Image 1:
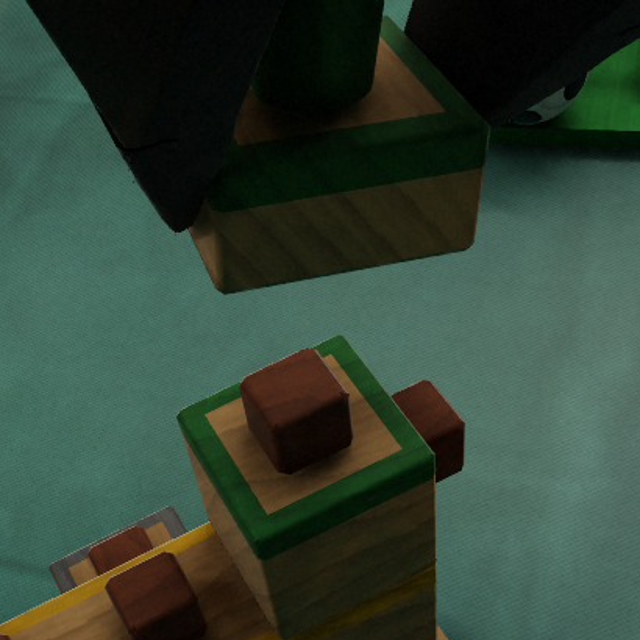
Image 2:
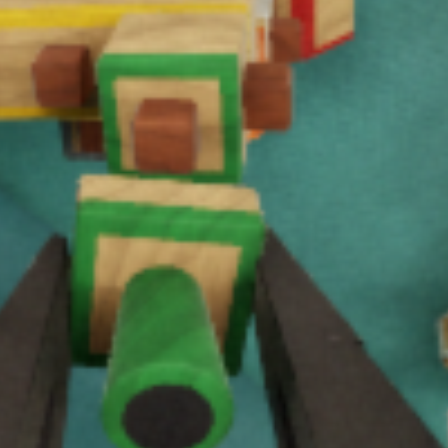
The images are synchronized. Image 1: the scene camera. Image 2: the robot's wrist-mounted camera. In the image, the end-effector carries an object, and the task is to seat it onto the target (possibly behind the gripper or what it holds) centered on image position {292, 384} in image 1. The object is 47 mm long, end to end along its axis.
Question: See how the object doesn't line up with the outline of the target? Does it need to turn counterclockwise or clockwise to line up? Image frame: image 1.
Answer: counterclockwise
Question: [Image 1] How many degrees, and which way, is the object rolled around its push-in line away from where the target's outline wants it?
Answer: 9.6° clockwise.
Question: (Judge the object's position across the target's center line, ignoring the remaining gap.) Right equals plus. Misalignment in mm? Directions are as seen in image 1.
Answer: 6 mm
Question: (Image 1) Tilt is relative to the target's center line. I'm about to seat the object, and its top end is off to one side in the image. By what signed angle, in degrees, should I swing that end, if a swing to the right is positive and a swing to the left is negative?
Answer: -7.9°
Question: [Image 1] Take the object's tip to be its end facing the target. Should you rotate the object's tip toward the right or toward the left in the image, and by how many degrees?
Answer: Toward the right, 7.9°
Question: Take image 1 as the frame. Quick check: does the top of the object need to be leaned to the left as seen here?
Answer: Yes.
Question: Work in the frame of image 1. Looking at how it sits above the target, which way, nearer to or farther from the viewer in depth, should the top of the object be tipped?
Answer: Toward the viewer
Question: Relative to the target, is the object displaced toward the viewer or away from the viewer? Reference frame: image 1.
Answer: Toward the viewer
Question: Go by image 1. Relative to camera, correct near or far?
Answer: Far
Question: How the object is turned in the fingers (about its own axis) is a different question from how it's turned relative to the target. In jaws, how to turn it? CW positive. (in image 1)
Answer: -9.2°
